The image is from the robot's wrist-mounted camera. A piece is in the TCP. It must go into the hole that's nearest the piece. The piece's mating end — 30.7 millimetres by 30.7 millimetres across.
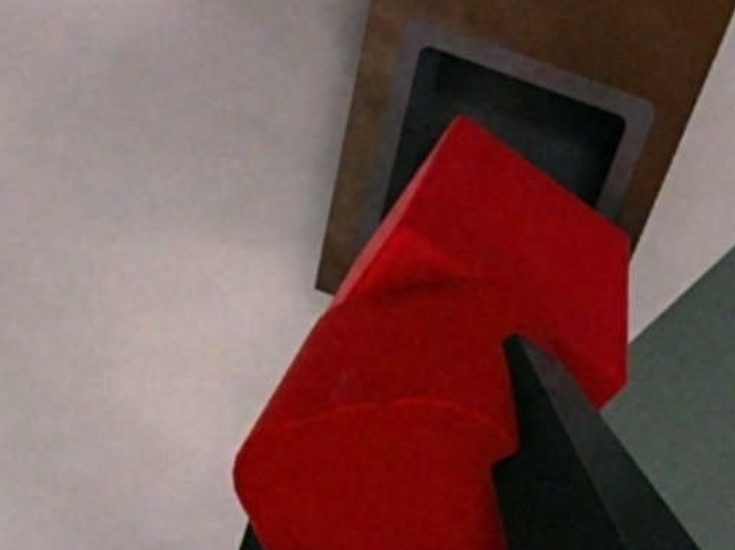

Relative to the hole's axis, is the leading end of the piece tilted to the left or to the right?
left
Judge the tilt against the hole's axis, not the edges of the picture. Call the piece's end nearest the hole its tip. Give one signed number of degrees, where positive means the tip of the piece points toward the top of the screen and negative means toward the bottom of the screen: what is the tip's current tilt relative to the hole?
5
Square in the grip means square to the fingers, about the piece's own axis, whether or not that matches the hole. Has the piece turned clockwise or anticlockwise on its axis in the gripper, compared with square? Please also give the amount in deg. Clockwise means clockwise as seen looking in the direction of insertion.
21° anticlockwise
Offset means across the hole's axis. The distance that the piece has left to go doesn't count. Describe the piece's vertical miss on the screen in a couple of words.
Too far down
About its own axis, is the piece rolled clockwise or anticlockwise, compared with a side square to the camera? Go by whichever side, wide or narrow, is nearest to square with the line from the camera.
clockwise
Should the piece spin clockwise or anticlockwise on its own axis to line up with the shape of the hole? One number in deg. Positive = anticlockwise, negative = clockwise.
19
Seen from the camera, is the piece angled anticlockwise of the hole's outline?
No
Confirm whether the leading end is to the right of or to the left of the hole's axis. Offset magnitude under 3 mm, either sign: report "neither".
neither
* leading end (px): (487, 252)
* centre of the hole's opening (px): (493, 181)
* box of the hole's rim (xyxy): [376, 43, 628, 305]
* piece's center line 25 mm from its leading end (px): (459, 340)
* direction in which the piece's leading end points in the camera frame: [0.13, -0.55, 0.83]
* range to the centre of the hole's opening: 13.2 cm
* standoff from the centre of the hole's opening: 5 mm
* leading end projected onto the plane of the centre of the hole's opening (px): (496, 239)
